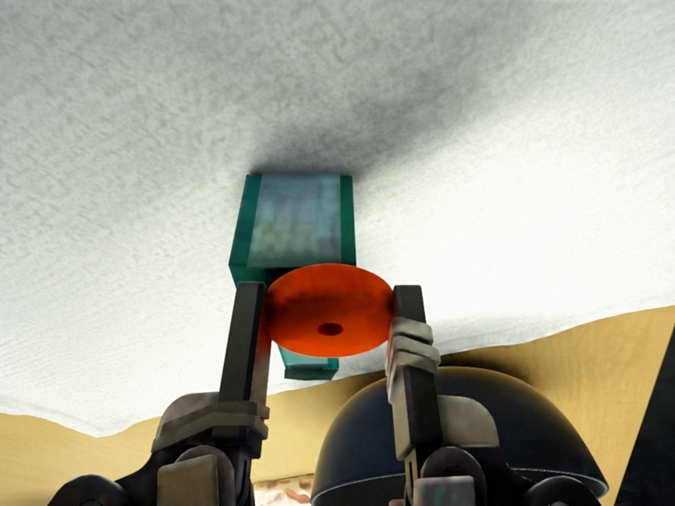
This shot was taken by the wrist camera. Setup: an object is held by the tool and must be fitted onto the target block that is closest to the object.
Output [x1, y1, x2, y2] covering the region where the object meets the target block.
[170, 130, 510, 470]
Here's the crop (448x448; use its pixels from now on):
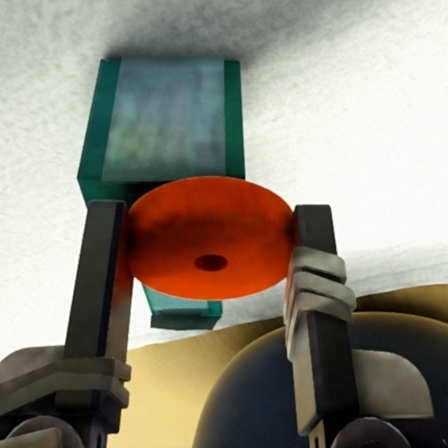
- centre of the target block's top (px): [165, 216]
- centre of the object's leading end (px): [210, 225]
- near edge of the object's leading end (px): [216, 172]
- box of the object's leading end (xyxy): [125, 172, 295, 266]
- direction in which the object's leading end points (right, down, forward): [-0.02, -0.77, 0.64]
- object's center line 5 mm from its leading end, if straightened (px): [210, 245]
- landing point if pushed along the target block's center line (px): [211, 207]
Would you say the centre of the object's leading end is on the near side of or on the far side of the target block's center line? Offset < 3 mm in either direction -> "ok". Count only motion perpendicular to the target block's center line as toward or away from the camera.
near side
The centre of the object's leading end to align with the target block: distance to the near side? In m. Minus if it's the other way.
-0.0041
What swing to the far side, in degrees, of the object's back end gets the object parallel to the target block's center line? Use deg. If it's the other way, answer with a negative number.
-0.4
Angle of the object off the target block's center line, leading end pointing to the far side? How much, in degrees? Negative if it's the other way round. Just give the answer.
-0.4
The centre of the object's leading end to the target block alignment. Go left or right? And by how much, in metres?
0.0099 m left
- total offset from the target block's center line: 0.0107 m
